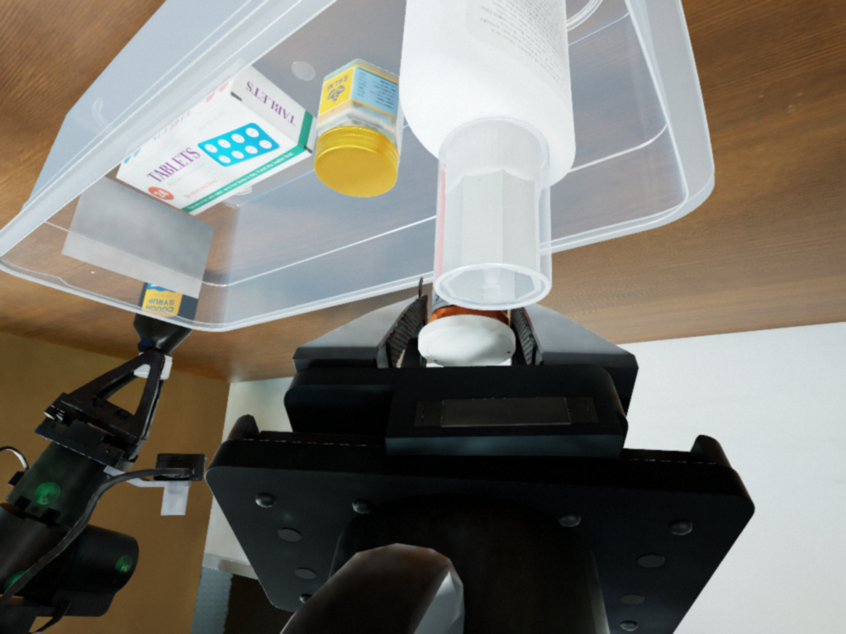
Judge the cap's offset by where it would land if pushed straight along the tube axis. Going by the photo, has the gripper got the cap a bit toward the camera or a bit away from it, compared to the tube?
A bit toward the camera, 2.2 mm.

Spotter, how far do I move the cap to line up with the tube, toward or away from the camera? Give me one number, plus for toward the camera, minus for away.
-2.2 mm

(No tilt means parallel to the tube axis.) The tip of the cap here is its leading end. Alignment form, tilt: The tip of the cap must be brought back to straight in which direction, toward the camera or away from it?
The tip must be brought back 10° toward the camera.

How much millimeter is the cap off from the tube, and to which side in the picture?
0.7 mm to the left
